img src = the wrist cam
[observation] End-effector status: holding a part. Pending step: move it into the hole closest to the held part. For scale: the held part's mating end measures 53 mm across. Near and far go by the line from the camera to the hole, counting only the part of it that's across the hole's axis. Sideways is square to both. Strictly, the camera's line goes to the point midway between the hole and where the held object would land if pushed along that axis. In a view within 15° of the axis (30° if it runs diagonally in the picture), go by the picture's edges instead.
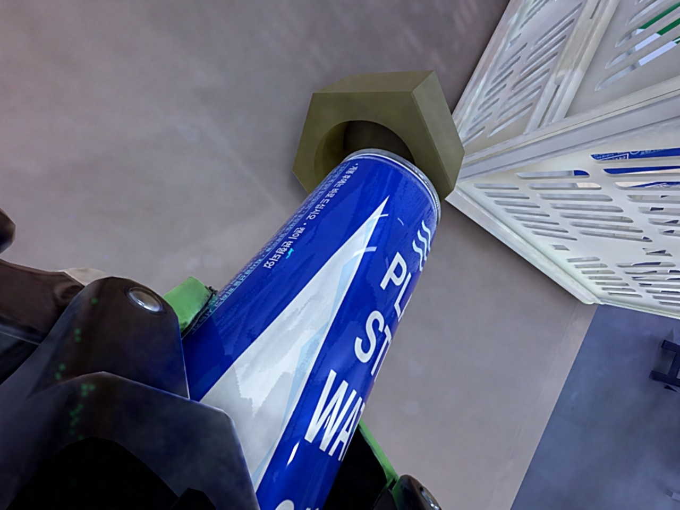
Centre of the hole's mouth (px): (361, 179)
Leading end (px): (382, 203)
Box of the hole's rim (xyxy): [314, 120, 417, 224]
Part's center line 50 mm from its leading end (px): (326, 288)
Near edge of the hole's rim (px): (392, 131)
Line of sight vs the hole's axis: 34.6°
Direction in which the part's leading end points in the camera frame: [0.48, -0.70, 0.54]
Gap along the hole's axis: 13.7 mm
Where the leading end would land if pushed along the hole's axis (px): (391, 188)
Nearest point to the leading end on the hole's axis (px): (350, 192)
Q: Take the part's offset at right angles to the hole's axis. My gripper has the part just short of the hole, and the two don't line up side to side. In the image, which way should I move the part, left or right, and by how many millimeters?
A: Left, 14.7 mm
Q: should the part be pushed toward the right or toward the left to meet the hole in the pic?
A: toward the left
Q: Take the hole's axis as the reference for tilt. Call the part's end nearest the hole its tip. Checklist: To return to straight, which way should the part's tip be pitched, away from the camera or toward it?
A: The tip should be pitched 6.7° away from the camera.
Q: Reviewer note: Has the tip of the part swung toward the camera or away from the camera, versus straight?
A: The tip has swung 6.7° toward the camera.
